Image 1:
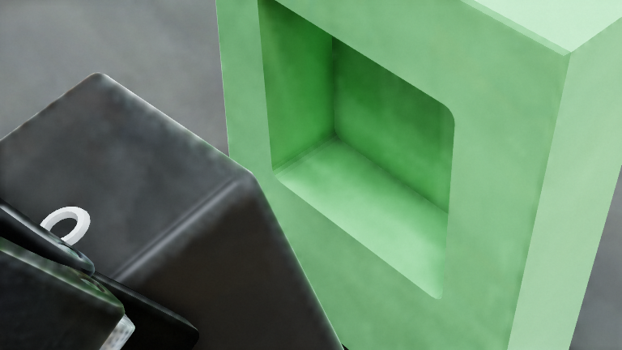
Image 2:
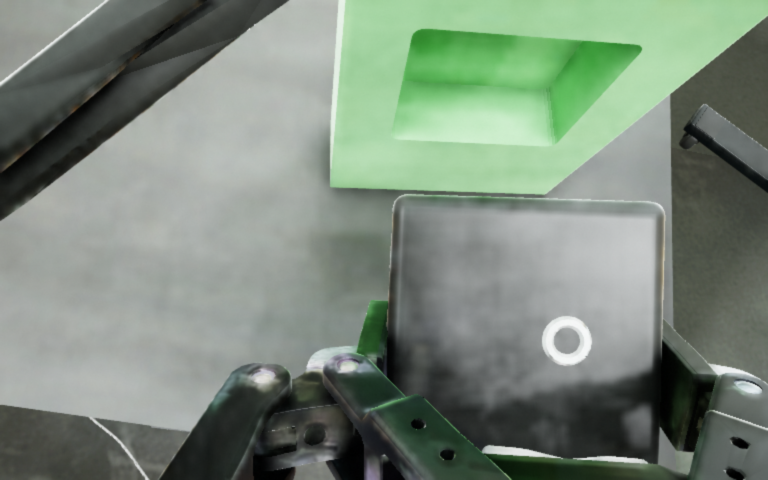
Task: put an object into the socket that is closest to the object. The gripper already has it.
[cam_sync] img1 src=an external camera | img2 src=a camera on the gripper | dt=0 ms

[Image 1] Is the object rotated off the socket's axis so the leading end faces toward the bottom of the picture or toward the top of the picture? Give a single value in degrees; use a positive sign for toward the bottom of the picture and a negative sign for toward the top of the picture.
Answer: -6

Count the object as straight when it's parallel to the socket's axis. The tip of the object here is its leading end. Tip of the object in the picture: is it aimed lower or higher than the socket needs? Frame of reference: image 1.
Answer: higher

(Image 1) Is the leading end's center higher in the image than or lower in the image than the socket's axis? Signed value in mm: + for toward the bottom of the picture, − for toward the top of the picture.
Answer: -4.7

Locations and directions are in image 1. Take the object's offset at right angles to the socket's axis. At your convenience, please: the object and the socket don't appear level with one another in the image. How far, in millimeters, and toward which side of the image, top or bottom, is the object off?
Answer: Toward the top, 4.7 mm

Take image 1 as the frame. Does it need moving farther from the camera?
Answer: Yes.

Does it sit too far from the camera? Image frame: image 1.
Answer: No.

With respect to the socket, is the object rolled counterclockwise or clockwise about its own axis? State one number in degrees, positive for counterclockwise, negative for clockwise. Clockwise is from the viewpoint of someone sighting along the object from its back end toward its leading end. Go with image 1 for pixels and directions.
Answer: +11

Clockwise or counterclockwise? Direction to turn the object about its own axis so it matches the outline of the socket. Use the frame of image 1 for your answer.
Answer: Clockwise

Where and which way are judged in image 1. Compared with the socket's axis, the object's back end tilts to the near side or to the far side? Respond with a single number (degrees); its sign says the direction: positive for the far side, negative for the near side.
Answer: +11
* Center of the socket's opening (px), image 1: (350, 148)
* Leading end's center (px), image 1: (224, 211)
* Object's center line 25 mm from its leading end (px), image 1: (152, 272)
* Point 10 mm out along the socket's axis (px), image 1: (325, 165)
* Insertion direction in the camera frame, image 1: [0.73, -0.48, 0.49]
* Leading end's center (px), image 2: (510, 210)
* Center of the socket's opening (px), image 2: (498, 99)
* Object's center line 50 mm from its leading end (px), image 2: (506, 359)
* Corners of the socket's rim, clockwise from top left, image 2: (415, 27), (655, 46), (552, 146), (383, 138)
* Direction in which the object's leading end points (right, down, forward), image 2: [0.04, -1.00, 0.05]
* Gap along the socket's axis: 46.1 mm
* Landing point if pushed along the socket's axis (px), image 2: (500, 90)
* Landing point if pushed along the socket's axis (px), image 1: (347, 131)
